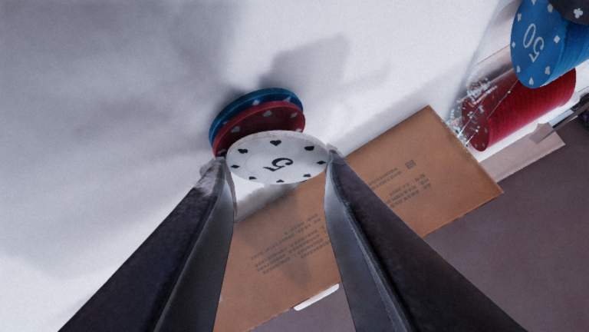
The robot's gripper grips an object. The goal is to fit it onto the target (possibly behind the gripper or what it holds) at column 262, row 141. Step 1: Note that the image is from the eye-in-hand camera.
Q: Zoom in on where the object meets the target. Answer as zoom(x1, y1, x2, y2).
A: zoom(170, 50, 370, 250)
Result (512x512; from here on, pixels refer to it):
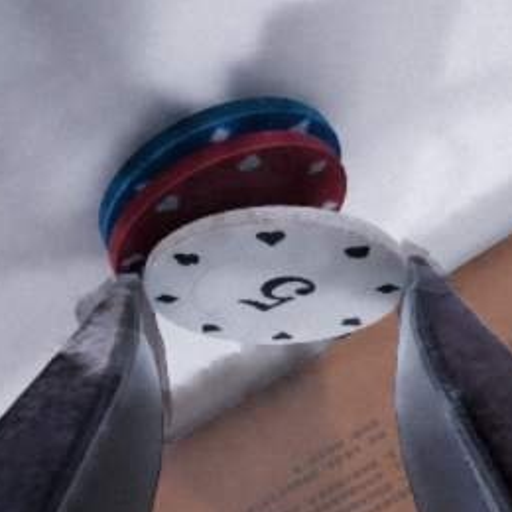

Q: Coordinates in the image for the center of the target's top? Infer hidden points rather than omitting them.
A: [237, 234]

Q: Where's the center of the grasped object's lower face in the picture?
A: [277, 276]

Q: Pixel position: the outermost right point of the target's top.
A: [348, 176]

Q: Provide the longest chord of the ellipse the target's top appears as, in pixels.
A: 253 px

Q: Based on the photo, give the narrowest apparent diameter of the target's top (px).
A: 128 px

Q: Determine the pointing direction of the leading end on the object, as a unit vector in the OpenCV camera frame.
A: [-0.05, -0.90, 0.44]

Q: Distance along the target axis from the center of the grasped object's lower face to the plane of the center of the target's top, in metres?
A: 0.010 m

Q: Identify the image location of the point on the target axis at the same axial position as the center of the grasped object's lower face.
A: [263, 284]

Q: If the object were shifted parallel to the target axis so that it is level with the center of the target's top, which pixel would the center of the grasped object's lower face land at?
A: [251, 226]

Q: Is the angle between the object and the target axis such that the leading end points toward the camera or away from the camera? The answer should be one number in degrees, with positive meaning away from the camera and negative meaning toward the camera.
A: 5

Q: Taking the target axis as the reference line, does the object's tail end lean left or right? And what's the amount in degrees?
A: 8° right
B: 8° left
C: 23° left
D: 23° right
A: C

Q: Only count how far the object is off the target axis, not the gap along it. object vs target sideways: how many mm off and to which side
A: 2 mm, right

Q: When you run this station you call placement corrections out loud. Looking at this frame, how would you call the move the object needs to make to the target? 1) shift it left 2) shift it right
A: 1

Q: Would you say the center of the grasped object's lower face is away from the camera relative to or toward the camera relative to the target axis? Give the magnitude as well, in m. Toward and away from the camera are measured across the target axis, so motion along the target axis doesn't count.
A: 0.000 m

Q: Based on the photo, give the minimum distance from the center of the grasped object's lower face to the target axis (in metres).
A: 0.003 m
